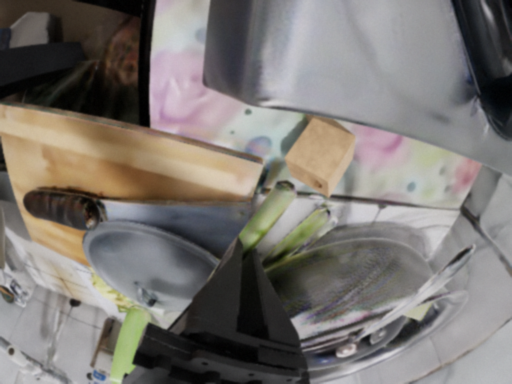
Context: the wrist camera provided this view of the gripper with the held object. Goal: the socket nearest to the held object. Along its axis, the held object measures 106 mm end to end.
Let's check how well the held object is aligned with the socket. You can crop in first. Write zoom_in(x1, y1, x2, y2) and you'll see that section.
zoom_in(220, 100, 360, 240)
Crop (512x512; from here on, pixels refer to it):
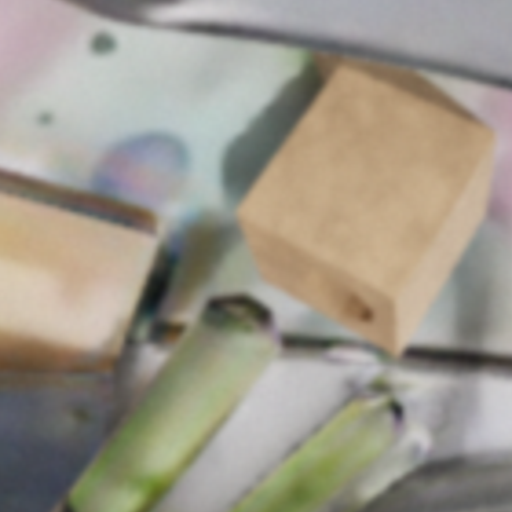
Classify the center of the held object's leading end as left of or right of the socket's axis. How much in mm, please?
left, 11.0 mm
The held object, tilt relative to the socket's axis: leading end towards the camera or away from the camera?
towards
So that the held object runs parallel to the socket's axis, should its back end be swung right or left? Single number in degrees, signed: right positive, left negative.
1
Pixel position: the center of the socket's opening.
(336, 295)
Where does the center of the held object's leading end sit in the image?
(260, 302)
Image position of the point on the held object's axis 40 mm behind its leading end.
(131, 479)
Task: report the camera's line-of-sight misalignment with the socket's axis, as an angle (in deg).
73°
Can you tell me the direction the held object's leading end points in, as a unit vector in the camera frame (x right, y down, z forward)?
[0.57, -0.81, -0.14]
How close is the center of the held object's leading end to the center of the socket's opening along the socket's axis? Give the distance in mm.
11.8 mm
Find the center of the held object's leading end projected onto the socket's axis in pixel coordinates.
(303, 345)
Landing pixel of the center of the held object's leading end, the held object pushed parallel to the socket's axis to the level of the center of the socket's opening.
(296, 250)
